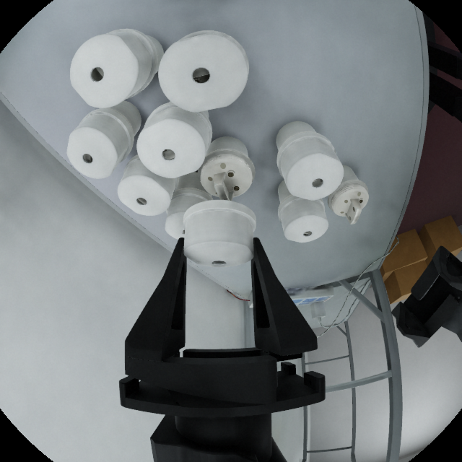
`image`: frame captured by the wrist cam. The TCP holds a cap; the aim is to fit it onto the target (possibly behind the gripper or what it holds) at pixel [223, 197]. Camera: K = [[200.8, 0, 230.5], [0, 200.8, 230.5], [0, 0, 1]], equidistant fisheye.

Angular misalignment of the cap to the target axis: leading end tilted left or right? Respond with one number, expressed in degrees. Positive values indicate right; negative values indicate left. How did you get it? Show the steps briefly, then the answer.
Leading end at (219, 220)
30 mm back along its center line: (219, 261)
If it were straight, that would be at (218, 258)
The difference has a component of 0.5 px right
At about 1.59 px/mm, that's 0.5 / 1.59 = 0.3 mm
Its tail end leans asin(0.3 / 30) = 1° that way, so its leading end points left
=> -1

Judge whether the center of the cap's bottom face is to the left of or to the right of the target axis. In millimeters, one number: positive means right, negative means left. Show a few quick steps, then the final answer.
Leading end at (219, 220), target at (223, 197)
Gap along the axis ≈ 20.3 mm
Pushed straight on, it lands at (220, 199)
Its miss has a component of 2.7 px left
Scale that way ≈ 1.31 px/mm
Offset = 2.7 / 1.31 = 2.1 mm
=> -2.1

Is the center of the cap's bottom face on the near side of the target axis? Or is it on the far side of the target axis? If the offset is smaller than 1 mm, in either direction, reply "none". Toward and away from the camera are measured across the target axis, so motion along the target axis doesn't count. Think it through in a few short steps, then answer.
Leading end at (219, 220), target at (223, 197)
Gap along the axis ≈ 20.3 mm
Pushed straight on, it lands at (220, 199)
Its miss has a component of 2.1 px to the far side
Scale that way ≈ 0.92 px/mm
Offset = 2.1 / 0.92 = 2.3 mm
=> Far side

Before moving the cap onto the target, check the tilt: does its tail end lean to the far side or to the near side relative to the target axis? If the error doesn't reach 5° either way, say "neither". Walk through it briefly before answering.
If it were straight, the cap would be seen about 51° from end-on
It's seen about 60° from end-on
Its tail end leans 60 - 51 = 9° to the far side, so its leading end points to the near side
=> Far side
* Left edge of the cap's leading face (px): (184, 219)
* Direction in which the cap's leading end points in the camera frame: [-0.01, -0.89, 0.45]
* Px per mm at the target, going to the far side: 0.9
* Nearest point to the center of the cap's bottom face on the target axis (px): (222, 218)
